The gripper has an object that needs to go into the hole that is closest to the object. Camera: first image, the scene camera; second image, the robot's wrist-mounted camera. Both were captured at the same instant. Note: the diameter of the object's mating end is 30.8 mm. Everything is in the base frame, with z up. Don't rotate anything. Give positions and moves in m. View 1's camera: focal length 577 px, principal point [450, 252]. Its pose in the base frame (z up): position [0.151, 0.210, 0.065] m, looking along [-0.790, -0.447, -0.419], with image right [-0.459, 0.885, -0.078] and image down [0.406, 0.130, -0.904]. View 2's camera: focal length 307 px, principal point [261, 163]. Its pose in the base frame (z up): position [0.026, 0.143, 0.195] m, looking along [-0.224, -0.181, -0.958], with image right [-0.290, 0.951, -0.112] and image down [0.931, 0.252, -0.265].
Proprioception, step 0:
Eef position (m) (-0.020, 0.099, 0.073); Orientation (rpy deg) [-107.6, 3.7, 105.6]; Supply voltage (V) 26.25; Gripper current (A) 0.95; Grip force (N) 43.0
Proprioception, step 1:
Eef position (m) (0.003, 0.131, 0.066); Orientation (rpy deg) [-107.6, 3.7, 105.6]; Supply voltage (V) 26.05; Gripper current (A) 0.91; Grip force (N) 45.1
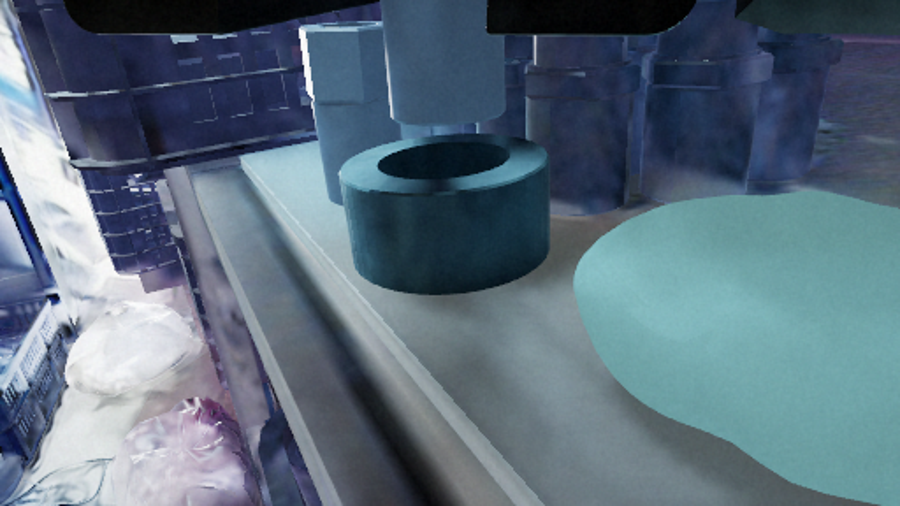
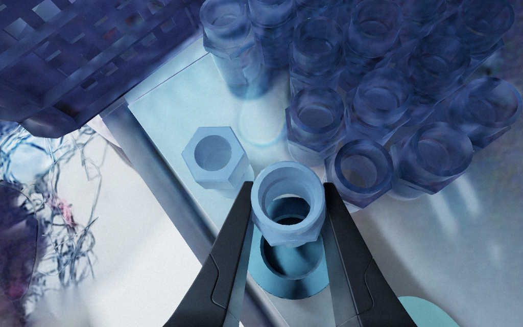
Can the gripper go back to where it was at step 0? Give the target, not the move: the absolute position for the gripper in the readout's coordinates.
(-0.020, 0.099, 0.073)
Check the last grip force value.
45.1 N
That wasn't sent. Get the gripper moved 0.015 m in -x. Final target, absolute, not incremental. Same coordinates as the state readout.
(-0.012, 0.131, 0.066)
